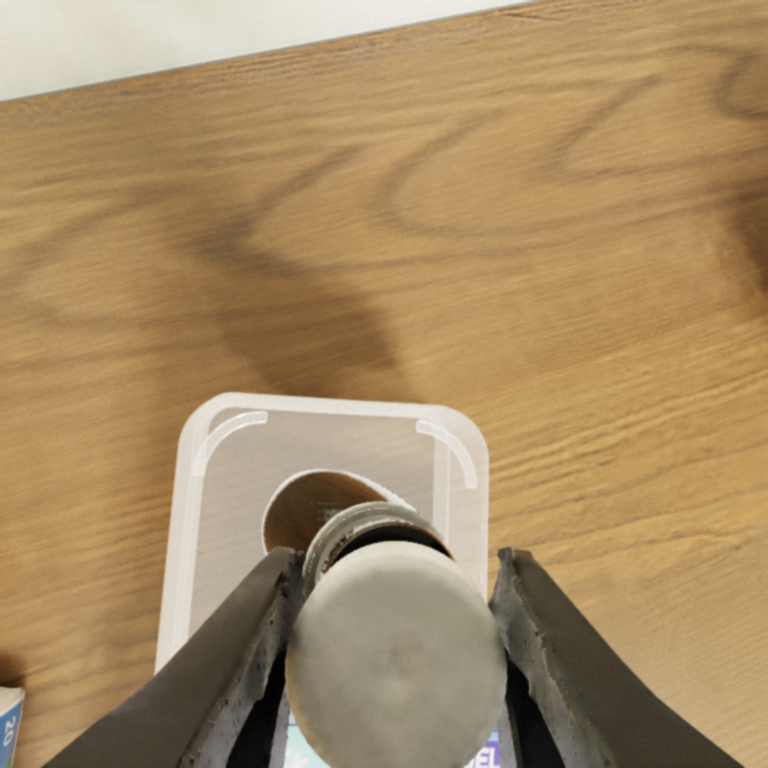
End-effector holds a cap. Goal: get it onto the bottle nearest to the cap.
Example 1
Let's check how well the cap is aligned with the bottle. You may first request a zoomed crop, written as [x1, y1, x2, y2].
[250, 418, 600, 768]
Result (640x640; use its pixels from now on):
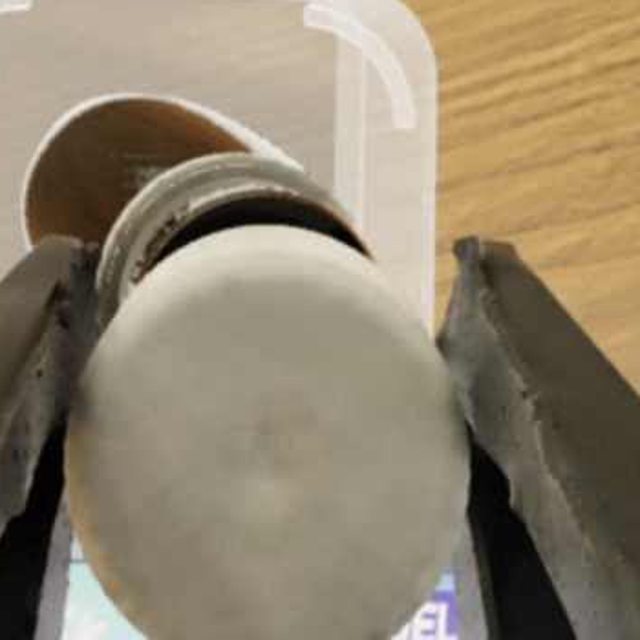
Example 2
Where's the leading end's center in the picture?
(267, 405)
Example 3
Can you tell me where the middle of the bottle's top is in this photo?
(261, 327)
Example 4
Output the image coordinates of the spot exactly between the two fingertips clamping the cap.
(267, 288)
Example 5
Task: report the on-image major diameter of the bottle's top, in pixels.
282
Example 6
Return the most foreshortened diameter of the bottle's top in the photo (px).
263
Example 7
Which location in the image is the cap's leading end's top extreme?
(266, 224)
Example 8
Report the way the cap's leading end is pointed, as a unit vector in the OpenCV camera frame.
[0.03, 0.15, 0.99]
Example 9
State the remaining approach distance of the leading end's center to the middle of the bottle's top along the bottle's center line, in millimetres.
6.4 mm
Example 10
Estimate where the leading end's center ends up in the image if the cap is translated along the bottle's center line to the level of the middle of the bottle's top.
(254, 385)
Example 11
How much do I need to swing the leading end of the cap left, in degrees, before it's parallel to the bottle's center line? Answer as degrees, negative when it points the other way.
+11
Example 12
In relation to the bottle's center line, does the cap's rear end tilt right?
No
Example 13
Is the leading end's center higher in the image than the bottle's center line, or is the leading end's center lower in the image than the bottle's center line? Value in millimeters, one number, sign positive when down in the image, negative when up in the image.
+5.1
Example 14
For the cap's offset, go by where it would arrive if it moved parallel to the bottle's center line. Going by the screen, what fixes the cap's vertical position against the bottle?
Bring it higher
